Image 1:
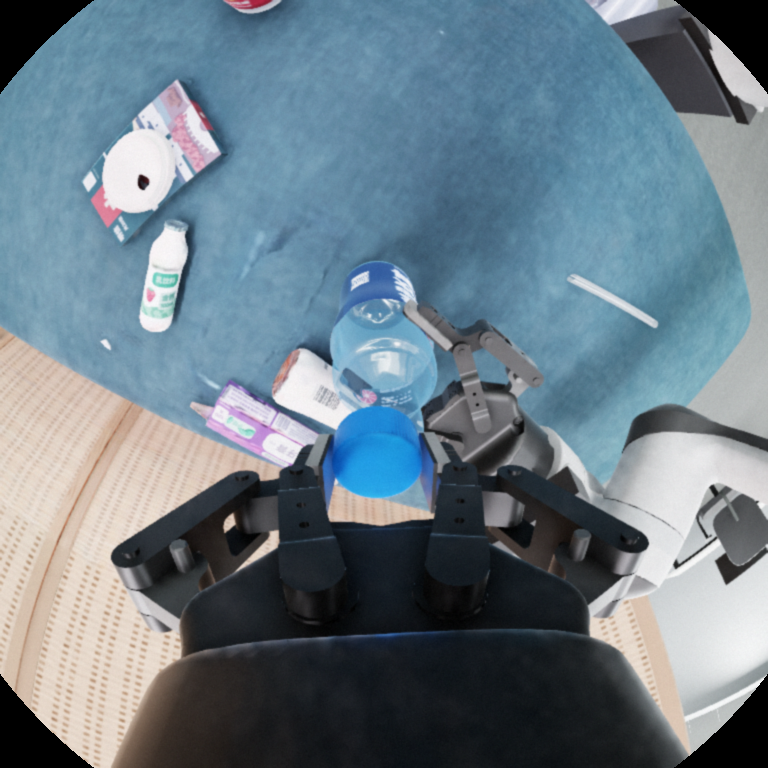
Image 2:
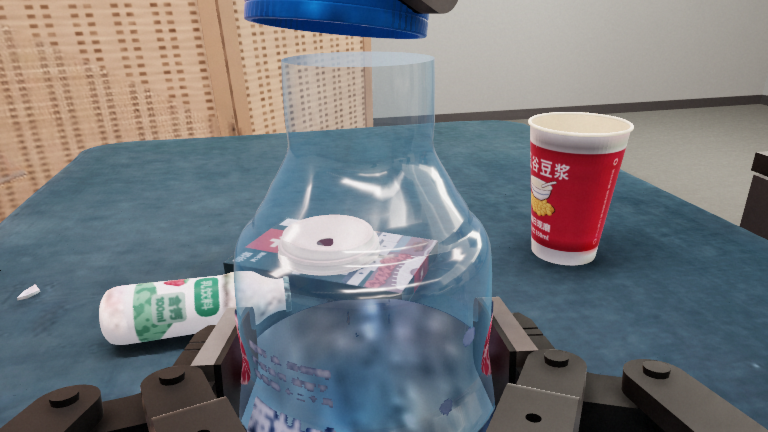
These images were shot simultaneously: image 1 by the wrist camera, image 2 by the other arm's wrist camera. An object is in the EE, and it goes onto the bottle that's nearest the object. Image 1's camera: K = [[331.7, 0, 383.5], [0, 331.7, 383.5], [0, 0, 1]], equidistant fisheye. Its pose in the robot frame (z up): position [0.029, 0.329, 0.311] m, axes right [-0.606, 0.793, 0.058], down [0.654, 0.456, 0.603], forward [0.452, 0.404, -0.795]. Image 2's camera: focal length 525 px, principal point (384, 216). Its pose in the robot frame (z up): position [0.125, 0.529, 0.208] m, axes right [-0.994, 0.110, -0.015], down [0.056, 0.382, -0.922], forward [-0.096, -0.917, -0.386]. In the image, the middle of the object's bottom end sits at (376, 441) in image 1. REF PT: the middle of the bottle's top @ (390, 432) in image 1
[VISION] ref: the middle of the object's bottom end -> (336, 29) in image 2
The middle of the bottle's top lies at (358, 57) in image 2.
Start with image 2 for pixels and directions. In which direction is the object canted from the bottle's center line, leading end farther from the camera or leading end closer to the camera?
closer
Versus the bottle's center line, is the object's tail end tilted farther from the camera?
yes
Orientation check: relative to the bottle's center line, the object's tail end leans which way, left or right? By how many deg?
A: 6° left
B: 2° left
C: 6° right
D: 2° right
C
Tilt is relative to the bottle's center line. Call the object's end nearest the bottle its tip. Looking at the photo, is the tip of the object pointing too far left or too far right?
It's pointing too far left.
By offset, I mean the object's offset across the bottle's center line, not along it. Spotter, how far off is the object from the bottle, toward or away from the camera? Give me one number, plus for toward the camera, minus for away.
-5.7 mm
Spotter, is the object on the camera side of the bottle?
No
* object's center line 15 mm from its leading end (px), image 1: (377, 461)
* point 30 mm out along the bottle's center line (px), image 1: (395, 481)
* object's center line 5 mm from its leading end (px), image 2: (338, 5)
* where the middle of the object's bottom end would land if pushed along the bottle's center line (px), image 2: (338, 55)
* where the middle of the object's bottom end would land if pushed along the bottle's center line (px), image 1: (376, 432)
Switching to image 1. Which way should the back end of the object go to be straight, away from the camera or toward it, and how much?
Away from the camera, 9 degrees.
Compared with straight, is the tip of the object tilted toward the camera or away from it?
The tip is tilted 9° away from the camera.
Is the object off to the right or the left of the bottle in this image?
The left
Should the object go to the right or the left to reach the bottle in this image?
The right
